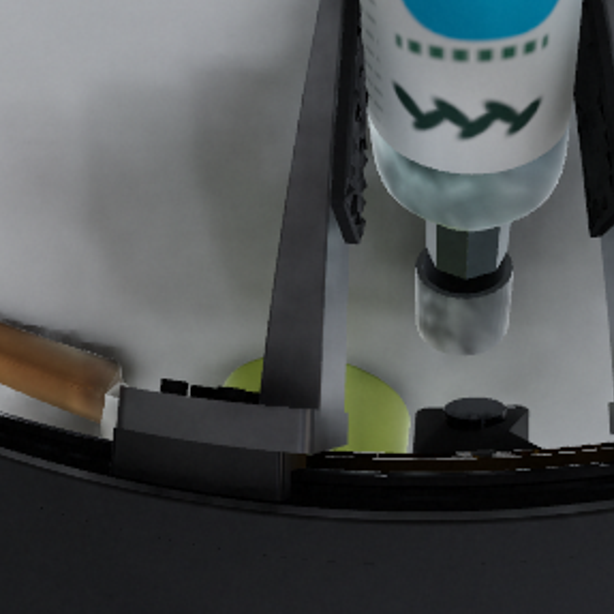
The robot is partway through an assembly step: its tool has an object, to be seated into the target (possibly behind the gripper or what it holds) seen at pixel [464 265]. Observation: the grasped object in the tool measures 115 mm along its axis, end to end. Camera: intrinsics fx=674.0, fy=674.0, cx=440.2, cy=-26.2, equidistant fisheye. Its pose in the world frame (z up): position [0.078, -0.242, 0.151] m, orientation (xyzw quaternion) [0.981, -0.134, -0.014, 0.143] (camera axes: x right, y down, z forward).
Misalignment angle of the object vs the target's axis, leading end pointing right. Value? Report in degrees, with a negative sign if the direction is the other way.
0
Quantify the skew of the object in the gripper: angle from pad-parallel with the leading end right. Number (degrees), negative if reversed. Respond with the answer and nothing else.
0
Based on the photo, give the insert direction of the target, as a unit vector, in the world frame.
[-0.27, -0.96, -0.01]
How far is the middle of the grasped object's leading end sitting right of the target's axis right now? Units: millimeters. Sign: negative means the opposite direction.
0.5
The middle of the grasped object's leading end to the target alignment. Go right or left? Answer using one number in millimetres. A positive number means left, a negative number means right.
0.5
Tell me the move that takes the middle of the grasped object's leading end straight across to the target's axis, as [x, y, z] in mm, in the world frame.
[-0.4, 0.1, -1.9]
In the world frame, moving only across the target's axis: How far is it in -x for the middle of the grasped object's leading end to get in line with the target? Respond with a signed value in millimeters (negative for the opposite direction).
0.4
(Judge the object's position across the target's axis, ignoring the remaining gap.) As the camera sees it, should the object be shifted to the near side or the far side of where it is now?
the far side
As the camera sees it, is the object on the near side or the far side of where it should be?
the near side
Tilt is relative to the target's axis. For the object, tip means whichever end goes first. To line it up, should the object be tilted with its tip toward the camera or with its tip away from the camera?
Tilt it 9° with its tip toward the camera.
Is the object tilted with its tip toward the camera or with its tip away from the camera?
It's tilted 9° with its tip away from the camera.
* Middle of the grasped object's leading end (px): [467, 248]
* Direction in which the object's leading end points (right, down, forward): [0.01, 0.90, 0.44]
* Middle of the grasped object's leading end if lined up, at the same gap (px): [465, 243]
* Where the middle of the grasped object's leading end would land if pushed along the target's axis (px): [466, 270]
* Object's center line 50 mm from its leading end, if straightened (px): [473, 64]
